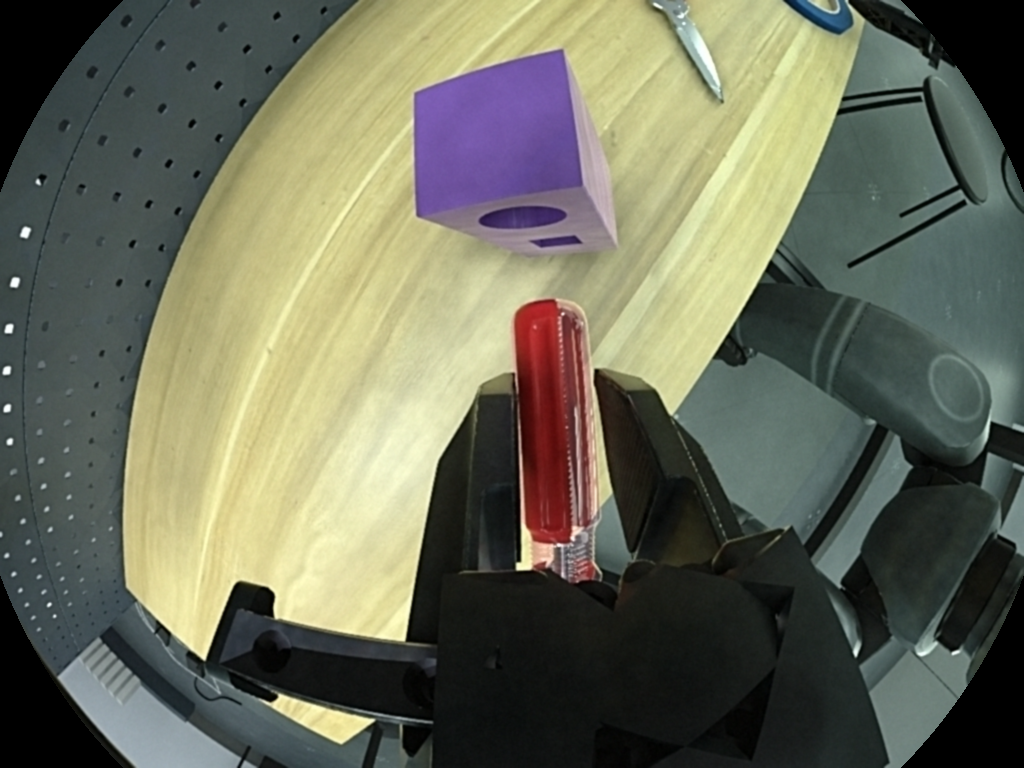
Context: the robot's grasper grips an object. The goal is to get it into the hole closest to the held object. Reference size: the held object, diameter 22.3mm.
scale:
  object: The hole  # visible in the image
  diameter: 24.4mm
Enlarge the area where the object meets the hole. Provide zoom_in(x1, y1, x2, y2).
zoom_in(210, 160, 750, 700)
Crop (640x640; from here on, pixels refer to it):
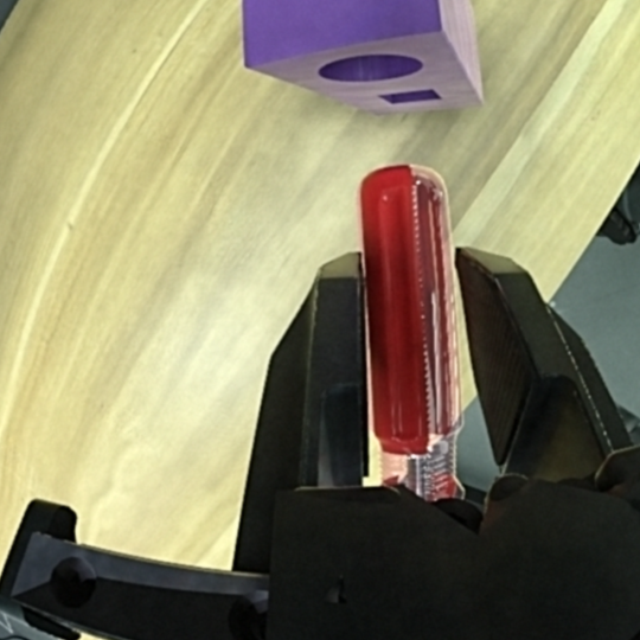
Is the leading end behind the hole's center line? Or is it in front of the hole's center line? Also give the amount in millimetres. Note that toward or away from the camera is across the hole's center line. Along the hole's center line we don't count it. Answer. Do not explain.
7.9 mm behind
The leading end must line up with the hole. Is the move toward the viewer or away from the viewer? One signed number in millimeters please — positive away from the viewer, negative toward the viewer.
-7.9
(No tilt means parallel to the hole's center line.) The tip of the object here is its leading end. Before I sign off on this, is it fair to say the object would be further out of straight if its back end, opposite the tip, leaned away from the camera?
No
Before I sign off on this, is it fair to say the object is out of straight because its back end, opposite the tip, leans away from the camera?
No
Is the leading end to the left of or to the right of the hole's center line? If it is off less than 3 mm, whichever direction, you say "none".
right
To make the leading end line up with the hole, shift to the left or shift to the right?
left
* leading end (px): (399, 173)
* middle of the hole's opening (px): (370, 69)
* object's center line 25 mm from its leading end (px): (407, 274)
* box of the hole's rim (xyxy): [317, 54, 423, 81]
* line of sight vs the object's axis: 71°
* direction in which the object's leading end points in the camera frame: [-0.06, -0.99, 0.12]
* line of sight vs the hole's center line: 75°
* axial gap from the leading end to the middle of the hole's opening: 24.7 mm
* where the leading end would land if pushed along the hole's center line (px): (391, 76)
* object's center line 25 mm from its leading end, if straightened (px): (405, 272)
